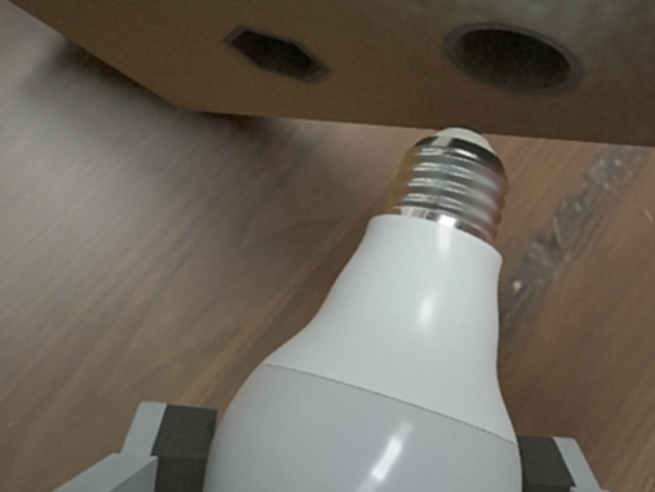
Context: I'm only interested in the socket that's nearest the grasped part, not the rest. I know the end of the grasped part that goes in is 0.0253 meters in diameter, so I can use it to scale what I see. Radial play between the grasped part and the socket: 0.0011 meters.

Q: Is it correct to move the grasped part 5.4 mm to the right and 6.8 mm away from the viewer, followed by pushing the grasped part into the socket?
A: No. That move goes the wrong way. Tilt the grasped part's tail end 5° away from the viewer, pivoting on its leading end. Move the grasped part 5.4 mm to the right and 6.8 mm toward the viewer. Then guide it straight in.
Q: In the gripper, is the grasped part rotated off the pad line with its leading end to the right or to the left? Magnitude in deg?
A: 12° right
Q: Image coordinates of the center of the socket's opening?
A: (511, 60)
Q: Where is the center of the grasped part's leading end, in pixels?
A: (467, 132)
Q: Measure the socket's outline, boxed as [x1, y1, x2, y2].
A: [453, 28, 571, 88]
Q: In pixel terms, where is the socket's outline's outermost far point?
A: (504, 84)
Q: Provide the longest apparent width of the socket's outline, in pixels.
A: 120
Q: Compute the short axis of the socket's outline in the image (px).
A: 54
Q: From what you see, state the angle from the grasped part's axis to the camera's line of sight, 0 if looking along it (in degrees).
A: 65
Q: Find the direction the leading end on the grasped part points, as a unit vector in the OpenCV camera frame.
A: [0.28, -0.87, 0.39]
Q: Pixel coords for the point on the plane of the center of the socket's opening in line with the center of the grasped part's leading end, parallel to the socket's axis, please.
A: (485, 66)
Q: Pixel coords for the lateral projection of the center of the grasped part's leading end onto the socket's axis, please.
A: (493, 128)
